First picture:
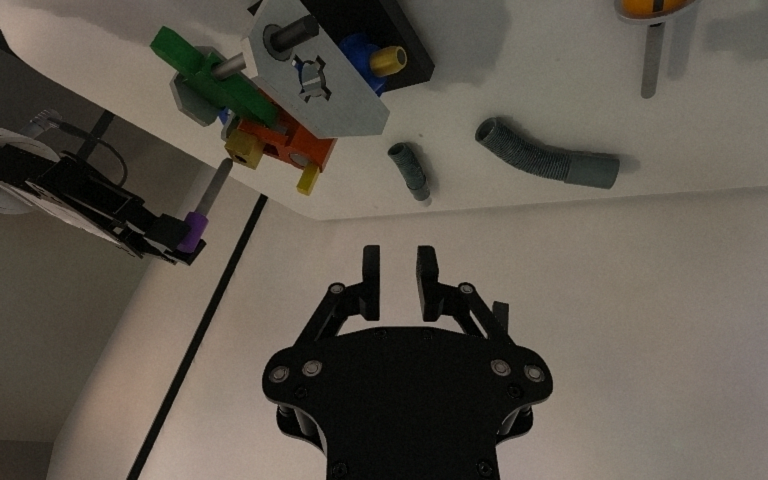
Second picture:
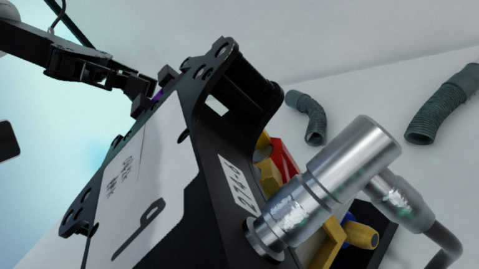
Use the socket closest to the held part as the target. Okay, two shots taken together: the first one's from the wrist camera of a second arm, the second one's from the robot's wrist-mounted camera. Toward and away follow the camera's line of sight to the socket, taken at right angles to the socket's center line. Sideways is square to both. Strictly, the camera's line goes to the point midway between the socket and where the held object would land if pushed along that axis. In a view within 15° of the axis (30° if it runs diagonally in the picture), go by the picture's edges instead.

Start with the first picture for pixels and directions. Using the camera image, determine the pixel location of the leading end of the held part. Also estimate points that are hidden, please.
(229, 159)
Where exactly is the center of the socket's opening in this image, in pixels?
(240, 158)
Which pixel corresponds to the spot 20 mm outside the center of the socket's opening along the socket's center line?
(228, 182)
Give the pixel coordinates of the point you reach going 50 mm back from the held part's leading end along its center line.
(200, 214)
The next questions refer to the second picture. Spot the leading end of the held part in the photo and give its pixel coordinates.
(258, 177)
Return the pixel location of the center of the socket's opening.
(254, 173)
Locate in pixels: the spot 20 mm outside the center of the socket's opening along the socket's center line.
(237, 151)
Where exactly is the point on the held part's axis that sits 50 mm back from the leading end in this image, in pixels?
(195, 123)
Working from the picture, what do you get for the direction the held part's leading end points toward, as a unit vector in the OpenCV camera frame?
[0.71, 0.64, 0.29]
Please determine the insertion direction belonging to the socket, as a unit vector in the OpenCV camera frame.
[0.51, 0.72, 0.46]
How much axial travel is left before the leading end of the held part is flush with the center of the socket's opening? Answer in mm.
2.1 mm
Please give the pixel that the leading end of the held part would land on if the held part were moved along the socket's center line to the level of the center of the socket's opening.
(260, 180)
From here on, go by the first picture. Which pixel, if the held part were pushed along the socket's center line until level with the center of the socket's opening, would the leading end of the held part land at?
(230, 157)
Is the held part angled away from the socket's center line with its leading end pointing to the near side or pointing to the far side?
Far side
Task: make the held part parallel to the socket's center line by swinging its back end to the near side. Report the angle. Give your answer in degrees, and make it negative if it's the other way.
-16
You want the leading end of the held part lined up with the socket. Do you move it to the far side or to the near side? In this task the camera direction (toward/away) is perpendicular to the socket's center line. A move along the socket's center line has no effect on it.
Near side
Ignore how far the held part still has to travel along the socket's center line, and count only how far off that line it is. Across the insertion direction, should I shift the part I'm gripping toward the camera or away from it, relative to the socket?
I should shift it toward the camera.
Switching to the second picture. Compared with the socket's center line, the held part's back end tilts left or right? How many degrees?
Left, 12°
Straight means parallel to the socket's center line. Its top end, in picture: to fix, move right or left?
right
